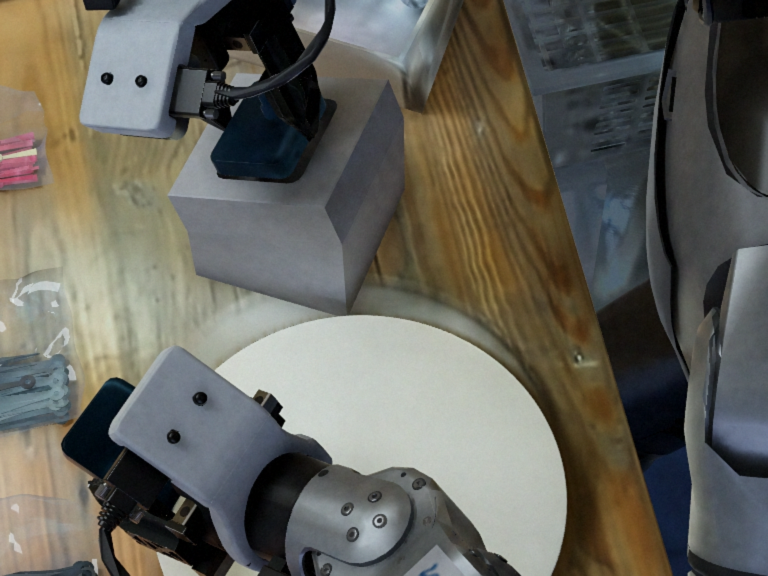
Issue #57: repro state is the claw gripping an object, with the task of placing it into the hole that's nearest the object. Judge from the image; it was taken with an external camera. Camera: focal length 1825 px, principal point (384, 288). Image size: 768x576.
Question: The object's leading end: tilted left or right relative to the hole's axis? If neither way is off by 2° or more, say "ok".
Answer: ok

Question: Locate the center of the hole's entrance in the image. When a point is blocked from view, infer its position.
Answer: (278, 136)

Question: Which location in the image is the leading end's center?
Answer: (273, 135)

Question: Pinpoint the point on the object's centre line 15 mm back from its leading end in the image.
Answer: (263, 115)

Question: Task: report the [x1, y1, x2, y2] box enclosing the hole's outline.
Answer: [219, 91, 336, 182]

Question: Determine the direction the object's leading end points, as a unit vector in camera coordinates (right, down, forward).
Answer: [0.32, 0.63, 0.71]

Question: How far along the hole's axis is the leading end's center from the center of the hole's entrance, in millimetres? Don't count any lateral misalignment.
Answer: 2.6 mm

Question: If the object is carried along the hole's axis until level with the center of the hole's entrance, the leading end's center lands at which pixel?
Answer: (275, 138)
